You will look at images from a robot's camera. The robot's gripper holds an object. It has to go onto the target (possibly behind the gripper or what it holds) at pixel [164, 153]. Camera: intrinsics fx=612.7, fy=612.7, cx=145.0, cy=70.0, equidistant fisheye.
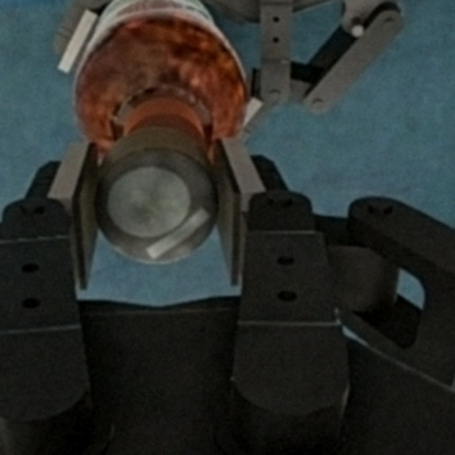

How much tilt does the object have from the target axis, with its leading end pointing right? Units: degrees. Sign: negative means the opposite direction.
0
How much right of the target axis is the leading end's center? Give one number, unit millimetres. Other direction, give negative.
-2.9
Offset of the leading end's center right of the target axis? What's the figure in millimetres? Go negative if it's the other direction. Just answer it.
-2.9
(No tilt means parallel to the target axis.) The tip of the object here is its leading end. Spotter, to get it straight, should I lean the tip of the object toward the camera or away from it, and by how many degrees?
Toward the camera, 5°
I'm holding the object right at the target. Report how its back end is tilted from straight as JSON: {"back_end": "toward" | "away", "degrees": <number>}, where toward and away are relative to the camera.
{"back_end": "toward", "degrees": 5}
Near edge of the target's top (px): (161, 112)
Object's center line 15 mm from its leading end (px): (156, 204)
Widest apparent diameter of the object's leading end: 119 px
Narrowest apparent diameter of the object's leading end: 111 px
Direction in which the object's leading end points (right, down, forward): [0.00, -0.14, 0.99]
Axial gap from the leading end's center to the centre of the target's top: 23.0 mm
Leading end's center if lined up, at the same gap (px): (167, 185)
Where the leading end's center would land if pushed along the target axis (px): (154, 152)
